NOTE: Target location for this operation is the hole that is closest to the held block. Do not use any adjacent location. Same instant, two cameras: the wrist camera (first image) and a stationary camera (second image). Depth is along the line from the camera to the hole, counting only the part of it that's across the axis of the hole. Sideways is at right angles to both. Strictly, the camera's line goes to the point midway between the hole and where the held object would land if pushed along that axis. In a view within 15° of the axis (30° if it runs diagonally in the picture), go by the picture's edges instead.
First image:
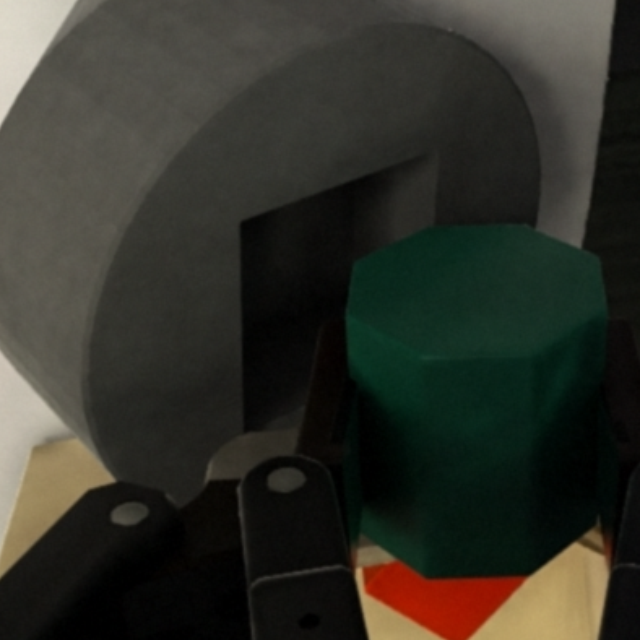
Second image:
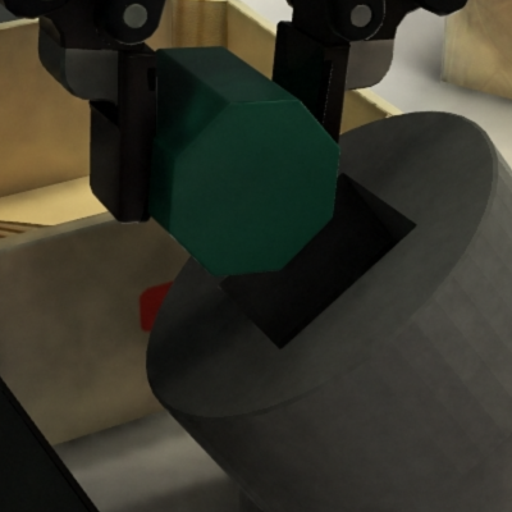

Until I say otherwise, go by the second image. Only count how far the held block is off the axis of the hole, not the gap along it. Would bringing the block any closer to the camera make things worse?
No
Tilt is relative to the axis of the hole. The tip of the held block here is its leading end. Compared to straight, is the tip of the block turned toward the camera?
No
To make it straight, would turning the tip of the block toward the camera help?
Yes
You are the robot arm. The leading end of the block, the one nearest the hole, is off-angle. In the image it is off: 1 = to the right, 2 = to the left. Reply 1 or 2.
1
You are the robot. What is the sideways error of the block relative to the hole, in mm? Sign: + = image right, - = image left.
-1.2 mm
